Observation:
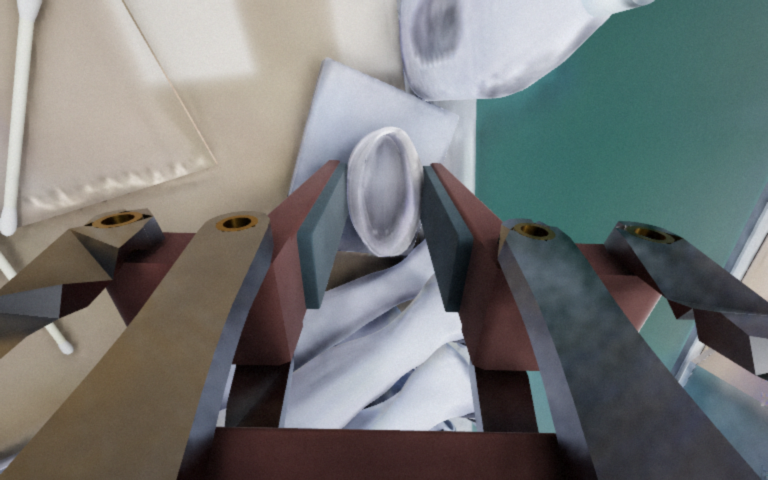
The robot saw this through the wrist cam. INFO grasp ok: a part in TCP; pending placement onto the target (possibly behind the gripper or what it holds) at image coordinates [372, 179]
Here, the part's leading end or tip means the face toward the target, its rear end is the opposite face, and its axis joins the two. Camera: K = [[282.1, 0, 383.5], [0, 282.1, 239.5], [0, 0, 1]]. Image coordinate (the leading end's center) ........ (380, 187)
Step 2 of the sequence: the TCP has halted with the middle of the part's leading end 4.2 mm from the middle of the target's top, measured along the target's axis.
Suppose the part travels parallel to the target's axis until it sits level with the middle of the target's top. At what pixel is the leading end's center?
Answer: (376, 184)
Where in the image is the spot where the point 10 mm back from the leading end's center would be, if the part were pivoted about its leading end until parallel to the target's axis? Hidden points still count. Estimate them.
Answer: (389, 193)
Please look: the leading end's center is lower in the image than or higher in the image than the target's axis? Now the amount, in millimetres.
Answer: 2.5 mm lower
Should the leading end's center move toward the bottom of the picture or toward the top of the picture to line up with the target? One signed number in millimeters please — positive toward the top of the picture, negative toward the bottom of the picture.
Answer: 2.5
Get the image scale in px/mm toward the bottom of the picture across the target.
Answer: 2.4
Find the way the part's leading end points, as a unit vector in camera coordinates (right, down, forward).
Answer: [-0.18, -0.43, 0.88]
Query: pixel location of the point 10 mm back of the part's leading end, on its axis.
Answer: (384, 194)
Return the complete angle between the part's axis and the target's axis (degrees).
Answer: 12
